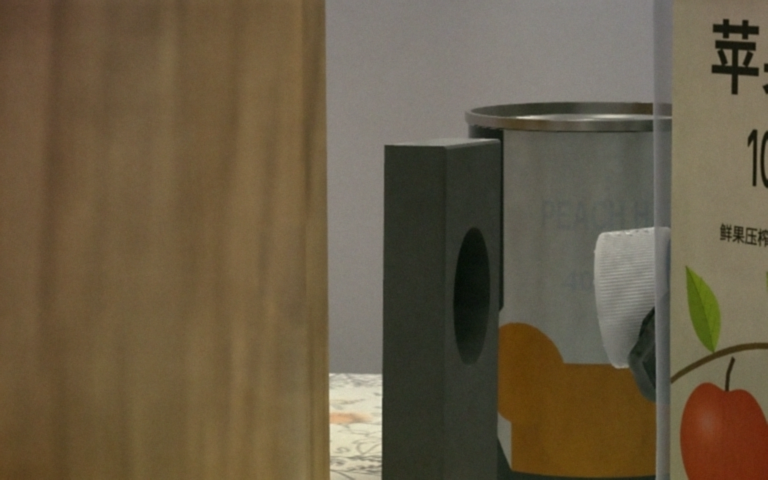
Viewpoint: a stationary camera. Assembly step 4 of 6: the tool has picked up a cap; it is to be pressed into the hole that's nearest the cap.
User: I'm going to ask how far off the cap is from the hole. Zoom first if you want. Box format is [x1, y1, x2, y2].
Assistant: [420, 110, 720, 410]
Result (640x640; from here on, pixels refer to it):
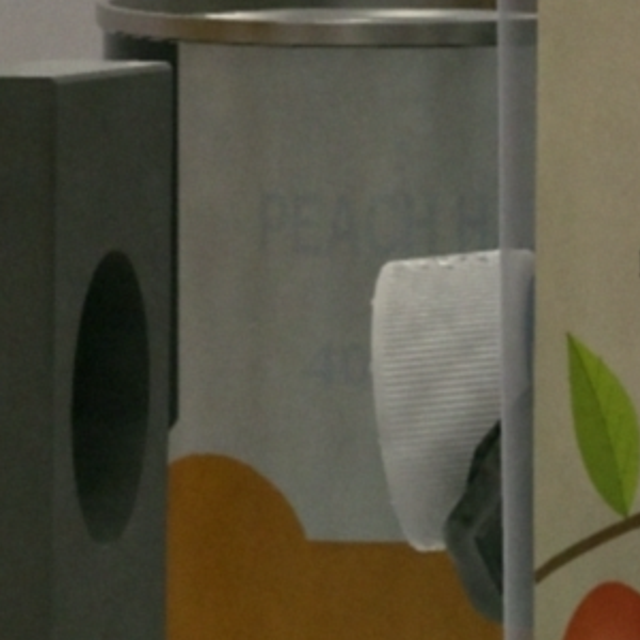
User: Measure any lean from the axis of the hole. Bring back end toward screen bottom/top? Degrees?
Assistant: Toward screen bottom, 8°
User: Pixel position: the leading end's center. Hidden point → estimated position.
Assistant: (403, 406)
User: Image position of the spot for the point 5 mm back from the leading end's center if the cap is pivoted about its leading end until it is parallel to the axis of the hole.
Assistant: (450, 408)
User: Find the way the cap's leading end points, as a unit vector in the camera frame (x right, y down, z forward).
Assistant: [-0.95, 0.11, 0.28]
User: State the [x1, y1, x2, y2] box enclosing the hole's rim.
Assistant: [71, 249, 149, 547]
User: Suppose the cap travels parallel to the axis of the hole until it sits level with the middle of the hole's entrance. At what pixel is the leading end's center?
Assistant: (110, 395)
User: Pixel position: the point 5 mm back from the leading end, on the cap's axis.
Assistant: (450, 401)
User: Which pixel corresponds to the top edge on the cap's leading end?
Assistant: (387, 262)
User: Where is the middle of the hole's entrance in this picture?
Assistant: (111, 398)
